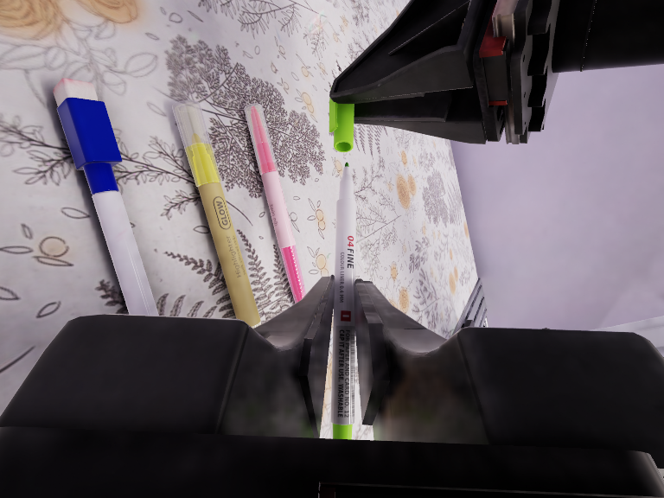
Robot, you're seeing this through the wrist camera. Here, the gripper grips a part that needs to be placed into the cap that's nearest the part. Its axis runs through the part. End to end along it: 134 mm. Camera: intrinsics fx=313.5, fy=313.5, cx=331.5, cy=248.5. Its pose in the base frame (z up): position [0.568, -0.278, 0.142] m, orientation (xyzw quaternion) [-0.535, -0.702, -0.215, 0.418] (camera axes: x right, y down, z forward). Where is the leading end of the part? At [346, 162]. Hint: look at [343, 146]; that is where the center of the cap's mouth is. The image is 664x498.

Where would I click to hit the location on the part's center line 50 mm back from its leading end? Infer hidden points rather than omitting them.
[345, 251]

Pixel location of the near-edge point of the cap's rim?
[343, 142]

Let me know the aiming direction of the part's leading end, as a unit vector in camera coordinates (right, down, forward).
[0.03, -0.96, 0.28]

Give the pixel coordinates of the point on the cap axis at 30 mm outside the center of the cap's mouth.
[342, 195]

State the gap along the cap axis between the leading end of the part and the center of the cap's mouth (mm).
12.2 mm

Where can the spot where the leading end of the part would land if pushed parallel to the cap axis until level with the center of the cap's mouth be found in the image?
[347, 142]

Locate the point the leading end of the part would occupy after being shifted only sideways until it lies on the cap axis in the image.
[343, 165]

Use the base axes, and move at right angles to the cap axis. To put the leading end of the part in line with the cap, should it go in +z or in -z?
-z

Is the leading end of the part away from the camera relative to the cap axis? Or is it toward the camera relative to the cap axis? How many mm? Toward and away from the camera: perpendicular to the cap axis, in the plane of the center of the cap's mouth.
Toward, 3.7 mm

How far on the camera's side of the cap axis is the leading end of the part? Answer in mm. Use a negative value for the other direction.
3.7

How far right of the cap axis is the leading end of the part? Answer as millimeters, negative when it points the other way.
2.1

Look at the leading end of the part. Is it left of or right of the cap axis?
Right

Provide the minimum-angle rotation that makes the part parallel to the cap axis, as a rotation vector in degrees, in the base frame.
[0, 0, 0]

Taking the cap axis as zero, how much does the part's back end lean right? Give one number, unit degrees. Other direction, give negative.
0

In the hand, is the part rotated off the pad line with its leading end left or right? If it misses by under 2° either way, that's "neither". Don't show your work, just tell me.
neither

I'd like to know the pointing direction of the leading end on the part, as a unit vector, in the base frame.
[-1.00, -0.09, 0.00]

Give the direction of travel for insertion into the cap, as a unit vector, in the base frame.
[-1.00, -0.09, 0.00]
